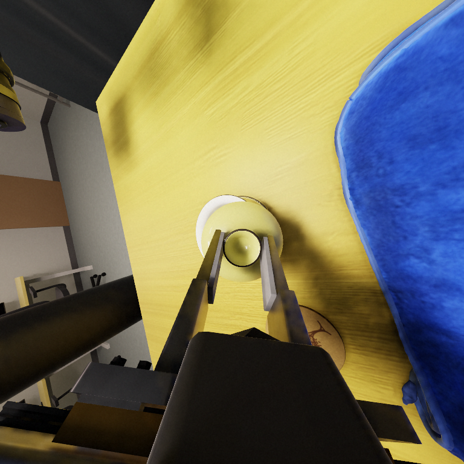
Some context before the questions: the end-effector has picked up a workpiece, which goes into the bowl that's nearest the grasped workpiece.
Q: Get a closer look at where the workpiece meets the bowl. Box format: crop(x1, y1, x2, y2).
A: crop(140, 130, 360, 350)
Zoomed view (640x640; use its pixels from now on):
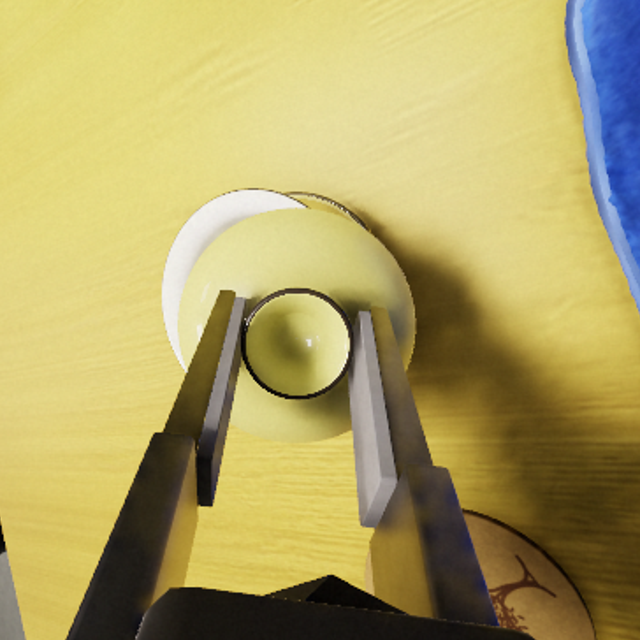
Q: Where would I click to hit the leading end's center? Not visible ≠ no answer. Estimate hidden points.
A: x=294, y=327
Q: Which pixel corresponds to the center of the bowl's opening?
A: x=248, y=307
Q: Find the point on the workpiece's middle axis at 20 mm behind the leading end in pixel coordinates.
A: x=296, y=337
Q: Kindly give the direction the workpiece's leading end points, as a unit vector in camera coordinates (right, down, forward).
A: [0.05, -0.07, 1.00]
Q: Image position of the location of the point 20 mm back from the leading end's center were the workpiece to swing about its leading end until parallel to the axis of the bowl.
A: x=263, y=338
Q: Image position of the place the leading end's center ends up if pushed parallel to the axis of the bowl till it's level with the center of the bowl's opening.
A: x=318, y=318
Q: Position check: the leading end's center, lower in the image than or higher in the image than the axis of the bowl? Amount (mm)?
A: 11 mm lower
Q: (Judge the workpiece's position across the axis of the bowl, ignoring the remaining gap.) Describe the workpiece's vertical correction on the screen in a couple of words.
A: Move it up
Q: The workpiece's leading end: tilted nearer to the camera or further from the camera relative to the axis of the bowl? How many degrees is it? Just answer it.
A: 27.1° further
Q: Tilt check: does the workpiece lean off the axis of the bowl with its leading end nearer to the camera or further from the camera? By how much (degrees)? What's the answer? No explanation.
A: 27.1° further
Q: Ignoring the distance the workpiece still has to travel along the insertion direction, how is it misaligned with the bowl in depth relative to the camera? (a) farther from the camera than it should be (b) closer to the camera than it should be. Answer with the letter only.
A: b
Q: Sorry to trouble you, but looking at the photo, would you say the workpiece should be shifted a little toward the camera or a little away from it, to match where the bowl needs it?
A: away
